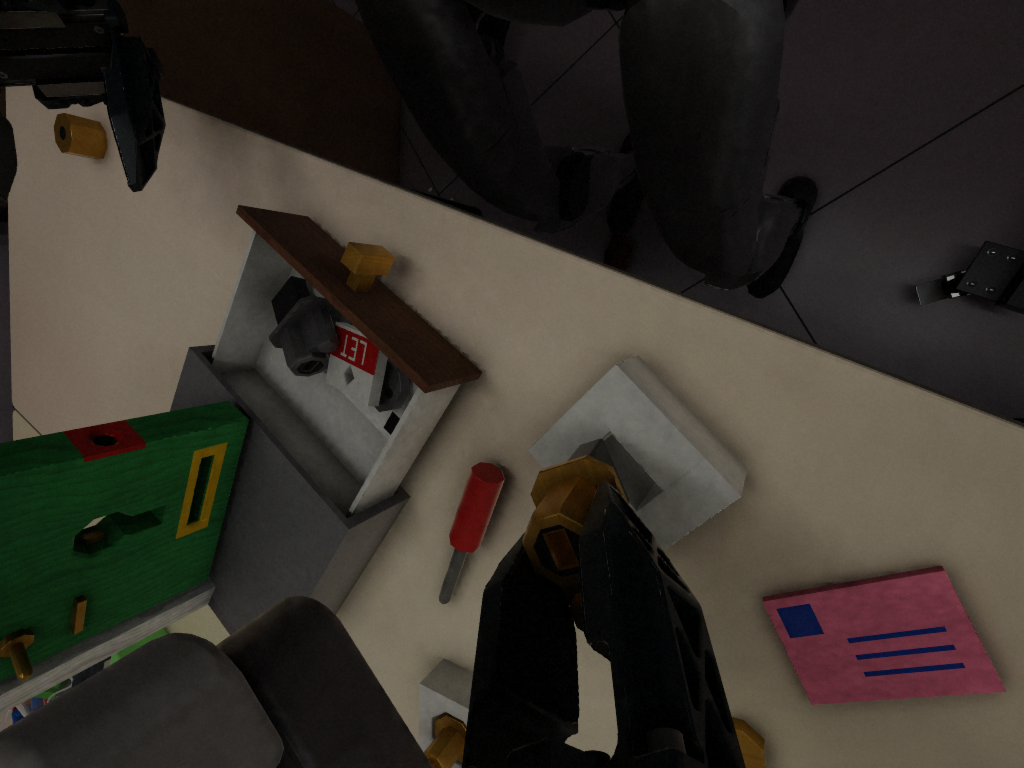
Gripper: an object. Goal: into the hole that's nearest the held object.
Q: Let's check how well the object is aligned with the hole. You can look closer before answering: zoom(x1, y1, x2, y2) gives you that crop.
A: zoom(490, 360, 730, 600)
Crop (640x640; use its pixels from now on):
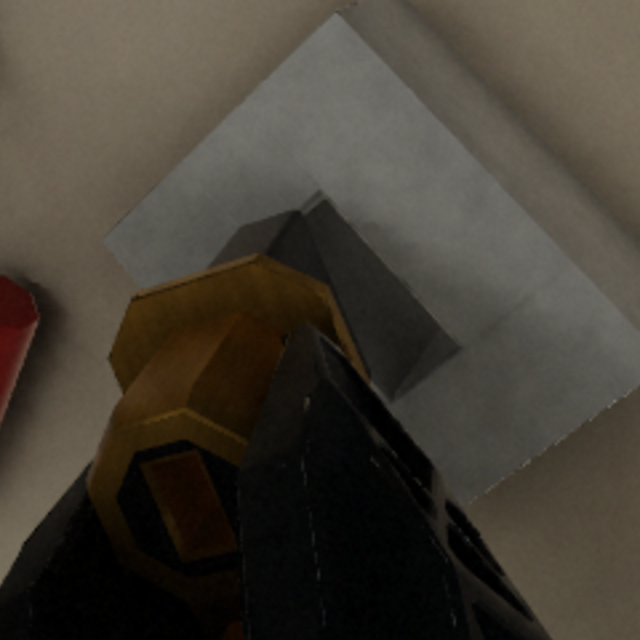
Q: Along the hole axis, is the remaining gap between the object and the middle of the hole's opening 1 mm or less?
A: no
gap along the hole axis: 19 mm
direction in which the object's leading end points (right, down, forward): [0.37, -0.20, 0.91]
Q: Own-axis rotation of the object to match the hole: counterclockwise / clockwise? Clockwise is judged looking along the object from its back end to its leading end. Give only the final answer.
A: counterclockwise
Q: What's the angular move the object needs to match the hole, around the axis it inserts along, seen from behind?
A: 22 degrees counterclockwise
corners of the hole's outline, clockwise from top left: (257, 247), (320, 191), (461, 347), (392, 400)
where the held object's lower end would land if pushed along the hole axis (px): (345, 262)
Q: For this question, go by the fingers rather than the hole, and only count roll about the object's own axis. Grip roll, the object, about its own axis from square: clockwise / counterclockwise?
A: clockwise
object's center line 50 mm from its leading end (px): (206, 475)
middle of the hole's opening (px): (356, 296)
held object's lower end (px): (305, 301)
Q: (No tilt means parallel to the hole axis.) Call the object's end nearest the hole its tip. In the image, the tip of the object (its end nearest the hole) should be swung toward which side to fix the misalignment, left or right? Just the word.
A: right
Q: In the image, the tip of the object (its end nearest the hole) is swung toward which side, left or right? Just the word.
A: left
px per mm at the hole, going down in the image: 6.4
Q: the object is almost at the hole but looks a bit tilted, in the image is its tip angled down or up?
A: its tip is angled up.
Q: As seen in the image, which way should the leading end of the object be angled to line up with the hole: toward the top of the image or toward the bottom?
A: bottom
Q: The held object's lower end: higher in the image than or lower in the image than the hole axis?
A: higher
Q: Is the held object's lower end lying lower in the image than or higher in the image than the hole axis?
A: higher
